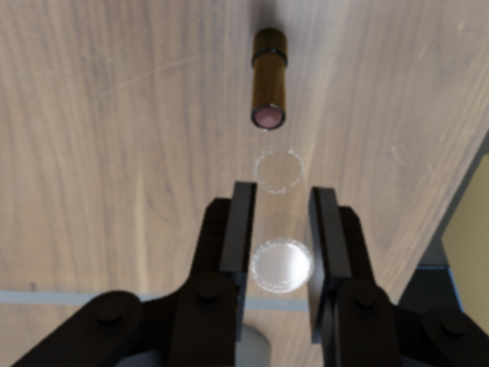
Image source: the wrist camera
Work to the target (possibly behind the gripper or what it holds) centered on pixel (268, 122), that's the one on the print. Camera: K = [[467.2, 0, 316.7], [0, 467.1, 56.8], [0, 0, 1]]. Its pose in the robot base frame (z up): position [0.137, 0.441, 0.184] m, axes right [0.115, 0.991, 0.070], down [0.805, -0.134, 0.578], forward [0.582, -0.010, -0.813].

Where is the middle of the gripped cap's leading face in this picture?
(279, 167)
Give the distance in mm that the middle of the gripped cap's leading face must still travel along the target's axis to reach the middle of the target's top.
27 mm
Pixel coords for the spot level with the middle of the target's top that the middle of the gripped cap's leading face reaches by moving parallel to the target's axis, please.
(279, 117)
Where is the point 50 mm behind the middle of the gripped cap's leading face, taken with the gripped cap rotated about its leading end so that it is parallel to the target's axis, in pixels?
(280, 302)
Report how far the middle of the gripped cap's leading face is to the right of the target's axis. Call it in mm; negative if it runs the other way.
4
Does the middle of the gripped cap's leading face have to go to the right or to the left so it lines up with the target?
left
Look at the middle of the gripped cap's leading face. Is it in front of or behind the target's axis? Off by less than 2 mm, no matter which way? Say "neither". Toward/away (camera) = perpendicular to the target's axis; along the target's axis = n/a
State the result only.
in front
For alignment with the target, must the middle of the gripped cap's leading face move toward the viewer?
no
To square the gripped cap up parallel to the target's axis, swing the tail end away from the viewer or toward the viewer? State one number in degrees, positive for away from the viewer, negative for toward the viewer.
19.2
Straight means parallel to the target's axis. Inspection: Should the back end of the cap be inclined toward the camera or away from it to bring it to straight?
The back end should be inclined 19.2° away from the camera.
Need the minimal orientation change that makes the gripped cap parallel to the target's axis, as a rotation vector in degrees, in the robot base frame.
[4, 19, 0]
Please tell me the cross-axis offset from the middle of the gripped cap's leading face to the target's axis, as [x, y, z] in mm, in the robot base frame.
[1.9, -4.9, 0.0]
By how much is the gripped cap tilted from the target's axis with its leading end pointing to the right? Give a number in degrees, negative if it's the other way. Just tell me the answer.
-0.3
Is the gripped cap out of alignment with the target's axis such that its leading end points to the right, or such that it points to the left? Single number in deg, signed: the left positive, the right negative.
0.3
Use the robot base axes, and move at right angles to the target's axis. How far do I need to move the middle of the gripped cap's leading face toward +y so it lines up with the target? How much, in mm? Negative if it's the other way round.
-5
